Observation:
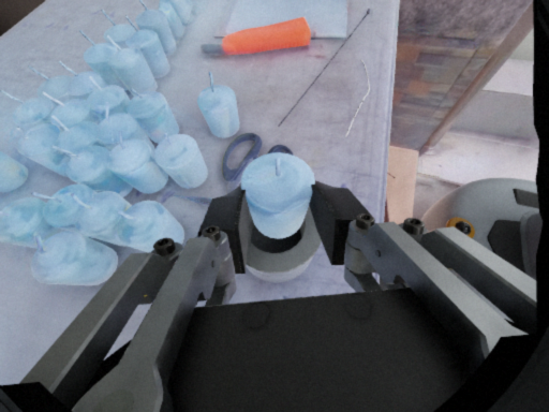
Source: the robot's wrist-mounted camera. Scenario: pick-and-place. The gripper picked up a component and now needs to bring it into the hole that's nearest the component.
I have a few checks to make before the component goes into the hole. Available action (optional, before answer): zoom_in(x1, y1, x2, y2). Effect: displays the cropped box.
zoom_in(170, 150, 340, 320)
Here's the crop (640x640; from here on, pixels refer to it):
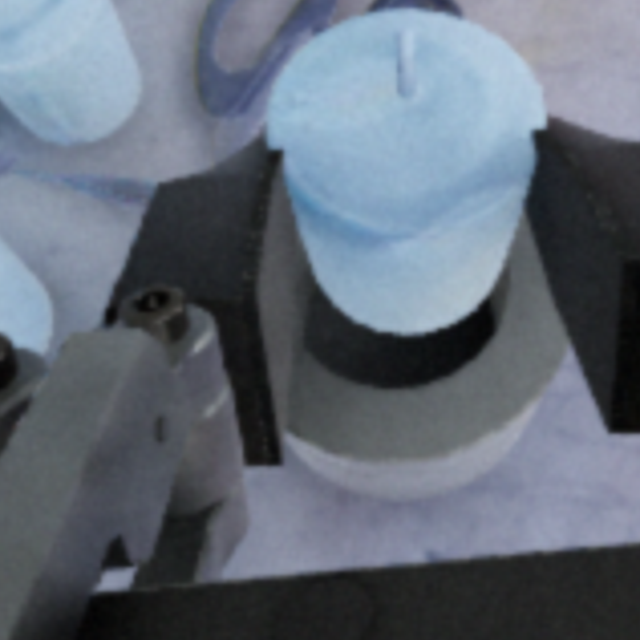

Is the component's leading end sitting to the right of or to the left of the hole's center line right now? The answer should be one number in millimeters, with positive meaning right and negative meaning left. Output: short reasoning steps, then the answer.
Lower end at (406, 248), hole at (394, 274)
Gap along the axis ≈ 3.6 mm
Pushed straight in, it lands at (407, 256)
Its miss has a component of 13.8 px right
Scale that way ≈ 5.58 px/mm
Offset = 13.8 / 5.58 = 2.5 mm
=> +2.5

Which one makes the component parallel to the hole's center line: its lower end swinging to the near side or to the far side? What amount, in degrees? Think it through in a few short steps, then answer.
If it were straight, the component would be seen about 22° from end-on
It's seen about 27° from end-on
Its top leans 27 - 22 = 5° to the far side, so its lower end points to the near side
=> 5° to the far side

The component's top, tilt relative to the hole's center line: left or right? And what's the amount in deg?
1° right

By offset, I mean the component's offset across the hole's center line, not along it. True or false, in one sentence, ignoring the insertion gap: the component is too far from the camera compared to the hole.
True, it is too far from the camera.
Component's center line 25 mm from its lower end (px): (406, 172)
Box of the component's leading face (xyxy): [313, 169, 501, 337]
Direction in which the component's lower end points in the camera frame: [0.02, 0.50, 0.87]
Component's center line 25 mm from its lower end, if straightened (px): (404, 185)
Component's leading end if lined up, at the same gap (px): (394, 267)
